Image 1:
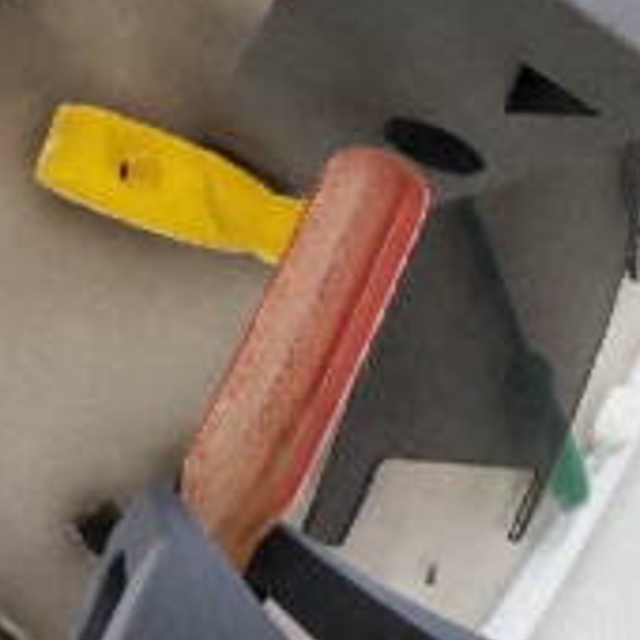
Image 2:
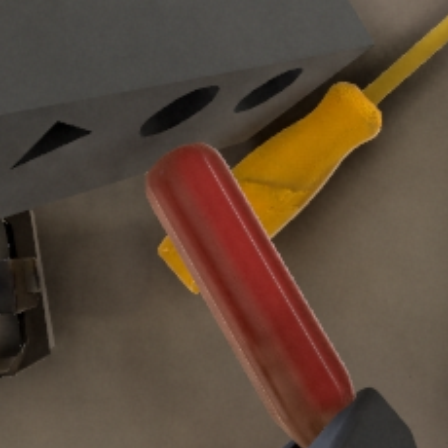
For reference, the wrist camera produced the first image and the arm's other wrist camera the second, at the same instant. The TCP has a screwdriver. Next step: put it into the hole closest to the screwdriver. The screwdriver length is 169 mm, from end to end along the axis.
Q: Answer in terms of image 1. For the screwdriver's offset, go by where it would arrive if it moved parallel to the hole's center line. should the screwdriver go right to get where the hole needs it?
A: yes

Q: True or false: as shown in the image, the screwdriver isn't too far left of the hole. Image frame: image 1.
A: False

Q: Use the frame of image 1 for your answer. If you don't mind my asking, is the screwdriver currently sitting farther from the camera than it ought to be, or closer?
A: closer
